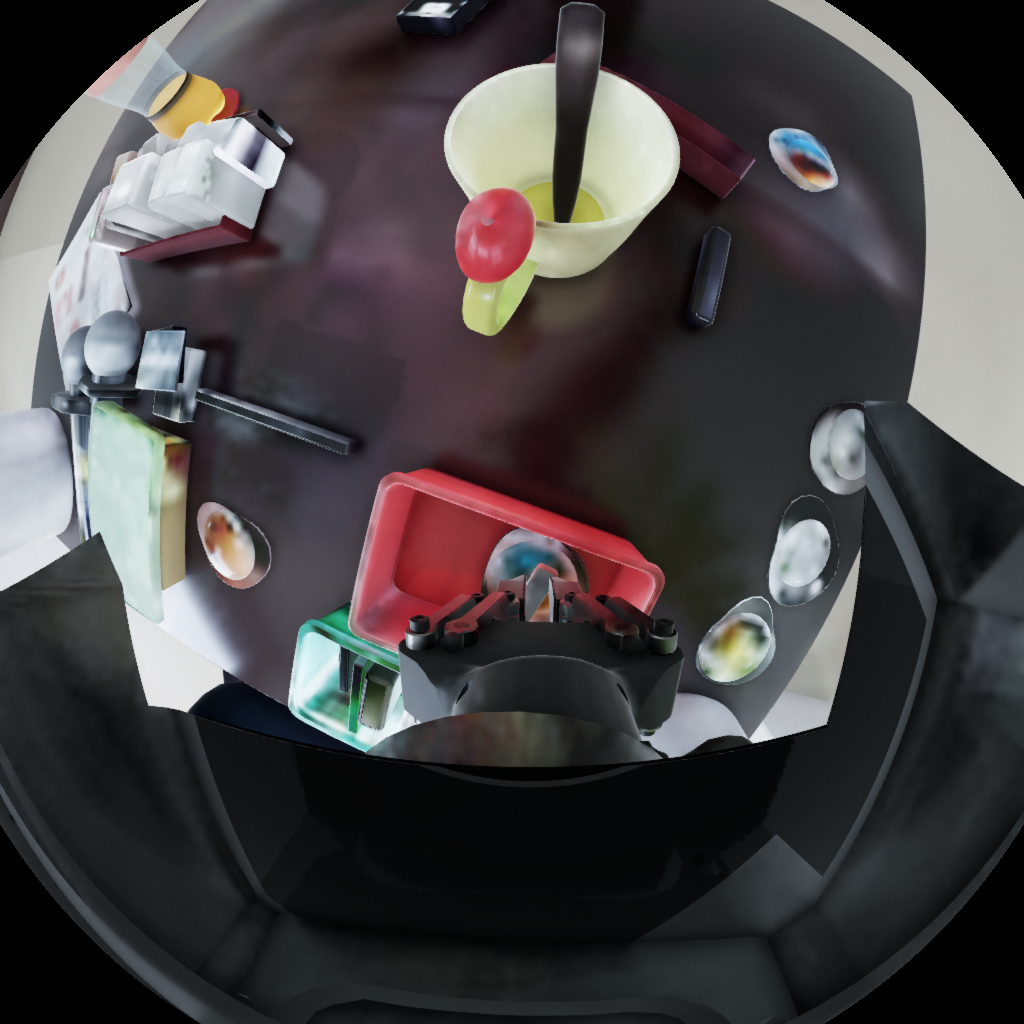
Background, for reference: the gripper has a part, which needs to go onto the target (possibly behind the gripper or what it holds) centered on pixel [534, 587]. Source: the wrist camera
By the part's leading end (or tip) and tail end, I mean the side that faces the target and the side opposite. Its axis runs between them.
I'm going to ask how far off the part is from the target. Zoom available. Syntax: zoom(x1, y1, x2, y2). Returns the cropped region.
zoom(450, 520, 590, 660)
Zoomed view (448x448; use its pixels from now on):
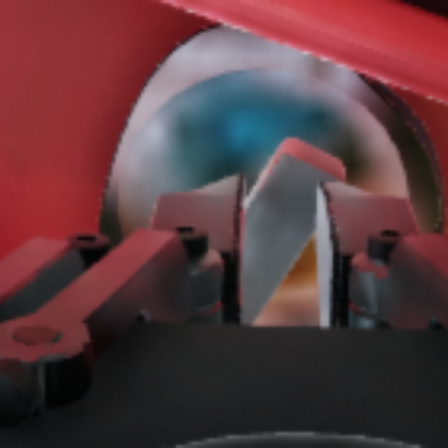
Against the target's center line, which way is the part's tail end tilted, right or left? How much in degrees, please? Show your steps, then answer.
Leading end at [268, 222]
10 mm back along its center line: [267, 248]
If it were straight, that would be at [268, 245]
The difference has a component of 0.2 px left
At about 5.67 px/mm, that's 0.2 / 5.67 = 0.0 mm
Its tail end leans asin(0.0 / 10) = 0° that way
Answer: 0 degrees
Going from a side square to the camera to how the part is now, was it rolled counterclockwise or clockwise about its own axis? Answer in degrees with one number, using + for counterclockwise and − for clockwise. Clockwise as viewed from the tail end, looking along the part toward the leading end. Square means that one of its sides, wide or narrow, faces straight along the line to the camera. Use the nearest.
-27
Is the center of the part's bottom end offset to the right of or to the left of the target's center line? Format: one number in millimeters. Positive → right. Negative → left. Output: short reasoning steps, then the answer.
Leading end at [268, 222], target at [271, 215]
Gap along the axis ≈ 3.8 mm
Pushed straight on, it lands at [269, 214]
Its miss has a component of 1.8 px left
Scale that way ≈ 5.38 px/mm
Offset = 1.8 / 5.38 = 0.3 mm
Answer: -0.3
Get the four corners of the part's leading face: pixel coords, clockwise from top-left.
[287, 130], [346, 160], [251, 308], [194, 280]
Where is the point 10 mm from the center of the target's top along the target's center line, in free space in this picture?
[270, 238]
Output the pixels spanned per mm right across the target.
5.4
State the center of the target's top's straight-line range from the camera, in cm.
24.7 cm
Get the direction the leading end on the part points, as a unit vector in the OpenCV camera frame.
[0.07, -0.29, 0.95]
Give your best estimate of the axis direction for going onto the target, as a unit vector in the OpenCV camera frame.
[0.07, -0.23, 0.97]
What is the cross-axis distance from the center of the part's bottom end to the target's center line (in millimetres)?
0.5
